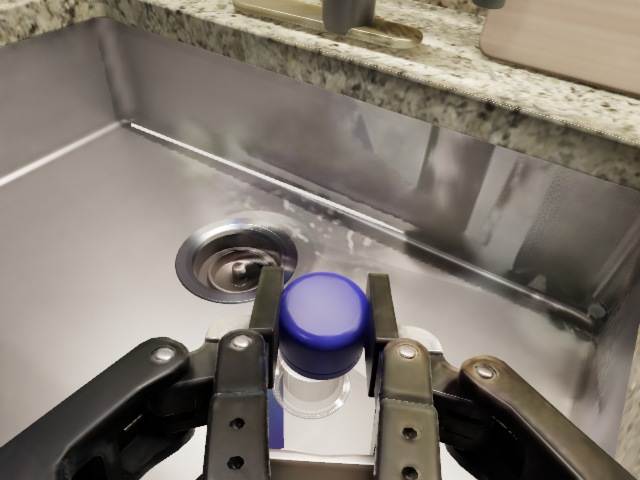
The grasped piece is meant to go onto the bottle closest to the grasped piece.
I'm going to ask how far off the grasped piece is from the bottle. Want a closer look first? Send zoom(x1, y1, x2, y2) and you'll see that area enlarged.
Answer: zoom(240, 280, 390, 430)
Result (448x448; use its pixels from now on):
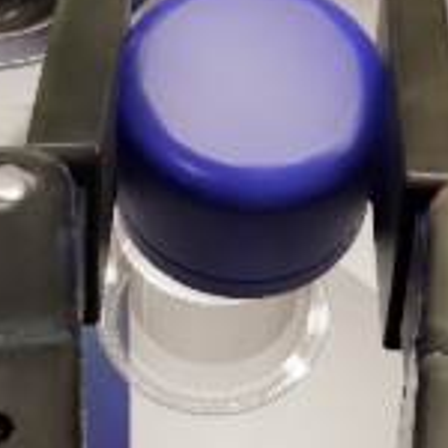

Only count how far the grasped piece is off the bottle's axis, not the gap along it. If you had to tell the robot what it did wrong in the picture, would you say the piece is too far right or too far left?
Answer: I'd say it's too far right.

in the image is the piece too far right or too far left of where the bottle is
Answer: too far right

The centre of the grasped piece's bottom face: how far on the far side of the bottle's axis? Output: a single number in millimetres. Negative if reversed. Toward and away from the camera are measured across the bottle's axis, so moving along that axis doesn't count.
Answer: 0

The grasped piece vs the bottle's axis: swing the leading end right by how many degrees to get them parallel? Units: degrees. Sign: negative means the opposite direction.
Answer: 1
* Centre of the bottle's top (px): (219, 210)
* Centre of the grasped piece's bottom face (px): (241, 181)
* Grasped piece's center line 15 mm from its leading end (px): (248, 109)
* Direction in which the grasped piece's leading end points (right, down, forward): [-0.05, 0.68, 0.73]
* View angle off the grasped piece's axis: 31°
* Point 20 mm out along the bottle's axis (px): (224, 106)
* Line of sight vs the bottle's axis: 34°
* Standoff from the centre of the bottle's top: 7 mm
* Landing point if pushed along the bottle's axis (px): (239, 213)
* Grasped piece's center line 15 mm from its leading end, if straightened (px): (247, 101)
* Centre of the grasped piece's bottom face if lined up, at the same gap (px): (220, 178)
